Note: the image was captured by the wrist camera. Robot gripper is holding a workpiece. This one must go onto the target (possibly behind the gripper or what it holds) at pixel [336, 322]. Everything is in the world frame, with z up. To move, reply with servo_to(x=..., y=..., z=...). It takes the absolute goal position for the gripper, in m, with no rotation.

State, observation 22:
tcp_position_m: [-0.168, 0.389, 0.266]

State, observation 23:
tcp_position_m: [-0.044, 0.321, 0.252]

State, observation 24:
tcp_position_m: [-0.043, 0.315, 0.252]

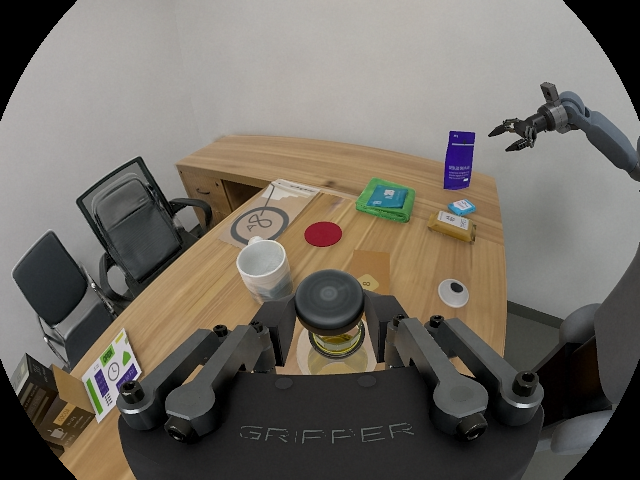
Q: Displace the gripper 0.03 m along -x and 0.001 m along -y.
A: servo_to(x=-0.073, y=0.314, z=0.252)
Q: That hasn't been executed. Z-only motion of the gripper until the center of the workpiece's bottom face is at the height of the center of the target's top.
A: servo_to(x=-0.043, y=0.315, z=0.226)
